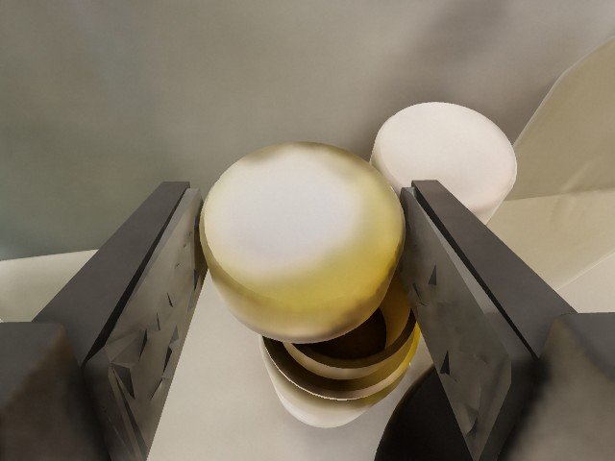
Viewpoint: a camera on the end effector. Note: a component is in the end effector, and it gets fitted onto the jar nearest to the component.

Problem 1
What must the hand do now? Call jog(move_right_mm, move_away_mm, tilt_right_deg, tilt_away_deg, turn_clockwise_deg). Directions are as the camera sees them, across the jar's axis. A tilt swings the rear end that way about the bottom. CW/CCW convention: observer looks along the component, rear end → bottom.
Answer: jog(8.4, -4.4, 0, -4, 0)
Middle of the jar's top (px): [345, 292]
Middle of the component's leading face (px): [301, 258]
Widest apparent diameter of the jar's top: 149 px
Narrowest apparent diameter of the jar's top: 138 px
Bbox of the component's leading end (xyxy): [211, 189, 390, 346]
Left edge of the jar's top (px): [272, 283]
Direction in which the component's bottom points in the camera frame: [-0.03, 0.55, 0.84]
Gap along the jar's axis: 0.0025 m
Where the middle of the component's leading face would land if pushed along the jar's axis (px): [301, 264]
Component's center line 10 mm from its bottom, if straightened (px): [301, 230]
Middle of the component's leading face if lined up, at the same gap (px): [346, 287]
